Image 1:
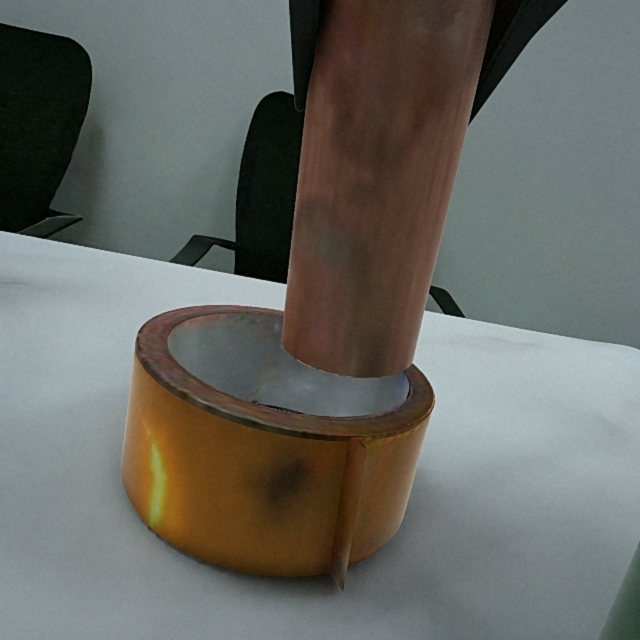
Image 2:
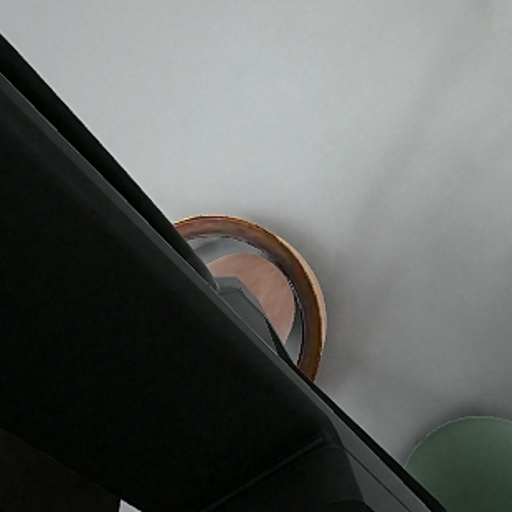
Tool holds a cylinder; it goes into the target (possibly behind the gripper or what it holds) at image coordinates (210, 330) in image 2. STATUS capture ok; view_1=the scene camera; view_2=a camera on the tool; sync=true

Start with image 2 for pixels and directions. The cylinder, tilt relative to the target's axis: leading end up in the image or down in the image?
up

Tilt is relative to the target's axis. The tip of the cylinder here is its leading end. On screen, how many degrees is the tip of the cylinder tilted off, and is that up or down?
7°, up

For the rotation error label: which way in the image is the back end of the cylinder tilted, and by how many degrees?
Left, 3°

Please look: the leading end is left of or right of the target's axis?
right

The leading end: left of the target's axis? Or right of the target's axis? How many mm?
right, 14.1 mm

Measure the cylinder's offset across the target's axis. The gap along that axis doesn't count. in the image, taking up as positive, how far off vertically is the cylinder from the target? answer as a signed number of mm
+10.2 mm

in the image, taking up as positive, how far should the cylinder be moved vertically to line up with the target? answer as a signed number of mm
-10.2 mm
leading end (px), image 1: (347, 346)
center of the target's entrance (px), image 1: (291, 355)
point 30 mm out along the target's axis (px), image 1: (311, 264)
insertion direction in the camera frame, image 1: [-0.22, 0.94, 0.27]
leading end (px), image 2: (242, 306)
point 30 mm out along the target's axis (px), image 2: (192, 340)
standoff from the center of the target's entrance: 5.6 mm
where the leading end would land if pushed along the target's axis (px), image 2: (244, 305)
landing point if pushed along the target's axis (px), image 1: (343, 362)
